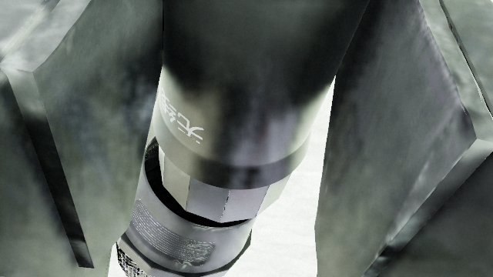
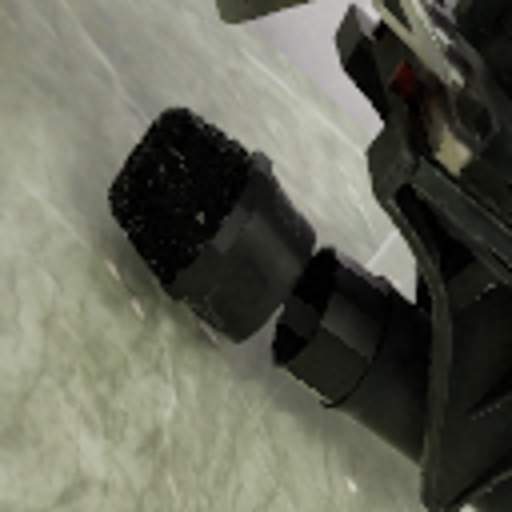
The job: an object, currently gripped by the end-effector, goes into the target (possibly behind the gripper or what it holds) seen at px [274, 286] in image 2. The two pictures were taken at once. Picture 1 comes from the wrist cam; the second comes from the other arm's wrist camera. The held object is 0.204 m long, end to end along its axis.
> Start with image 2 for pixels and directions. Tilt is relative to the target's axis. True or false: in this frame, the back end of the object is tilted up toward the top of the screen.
True
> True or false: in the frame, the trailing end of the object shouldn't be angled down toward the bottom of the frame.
False
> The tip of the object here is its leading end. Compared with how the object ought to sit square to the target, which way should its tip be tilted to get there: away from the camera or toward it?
Away from the camera
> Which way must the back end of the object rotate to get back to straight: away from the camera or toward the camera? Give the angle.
Toward the camera, 8°
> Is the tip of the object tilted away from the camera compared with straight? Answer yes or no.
no
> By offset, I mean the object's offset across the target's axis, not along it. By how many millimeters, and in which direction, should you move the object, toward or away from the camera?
3.6 mm away from the camera
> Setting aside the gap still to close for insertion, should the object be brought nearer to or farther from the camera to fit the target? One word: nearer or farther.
farther
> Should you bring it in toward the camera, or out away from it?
Out away from it
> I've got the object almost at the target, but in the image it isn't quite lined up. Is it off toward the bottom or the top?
top
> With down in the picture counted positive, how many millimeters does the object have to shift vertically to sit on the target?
2.5 mm
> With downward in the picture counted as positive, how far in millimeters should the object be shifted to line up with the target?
+2.5 mm
